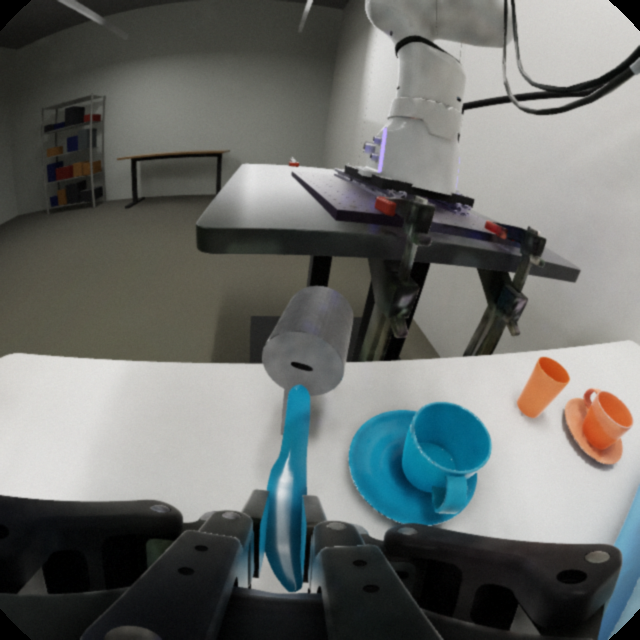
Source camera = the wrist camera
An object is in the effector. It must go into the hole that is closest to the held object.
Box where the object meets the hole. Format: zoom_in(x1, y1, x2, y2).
zoom_in(240, 350, 350, 460)
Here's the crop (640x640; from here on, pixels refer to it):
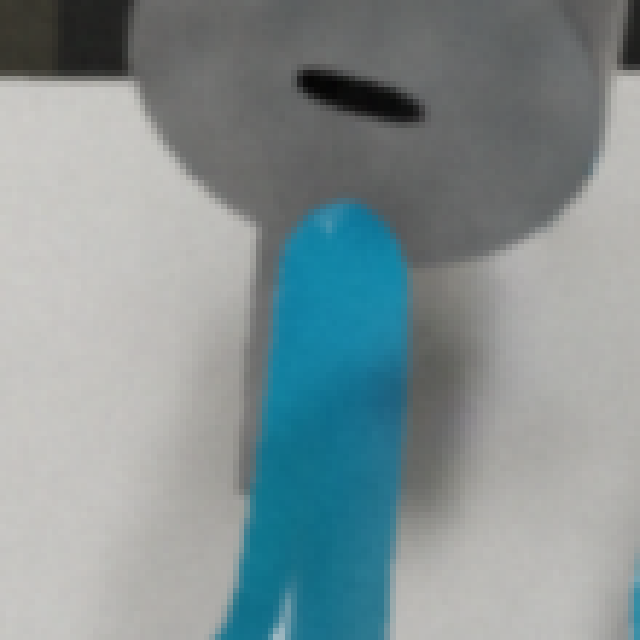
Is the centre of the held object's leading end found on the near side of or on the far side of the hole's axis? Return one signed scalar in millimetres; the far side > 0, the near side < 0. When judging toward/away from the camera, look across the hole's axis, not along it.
4
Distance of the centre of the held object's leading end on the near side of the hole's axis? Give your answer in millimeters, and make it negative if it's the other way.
-4
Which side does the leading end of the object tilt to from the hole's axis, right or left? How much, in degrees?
Left, 9 degrees
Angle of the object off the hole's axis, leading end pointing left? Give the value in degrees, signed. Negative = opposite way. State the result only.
9
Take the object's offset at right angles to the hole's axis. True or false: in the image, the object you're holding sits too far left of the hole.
False
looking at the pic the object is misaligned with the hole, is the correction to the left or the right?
to the left
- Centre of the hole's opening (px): (359, 96)
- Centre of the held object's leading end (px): (349, 208)
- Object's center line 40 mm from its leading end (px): (314, 568)
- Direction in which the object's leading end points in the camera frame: [0.02, -0.54, 0.84]
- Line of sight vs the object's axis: 46 degrees
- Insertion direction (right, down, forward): [0.18, -0.52, 0.84]
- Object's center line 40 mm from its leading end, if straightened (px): (231, 554)
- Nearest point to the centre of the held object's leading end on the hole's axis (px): (331, 174)
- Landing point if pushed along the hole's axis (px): (376, 130)
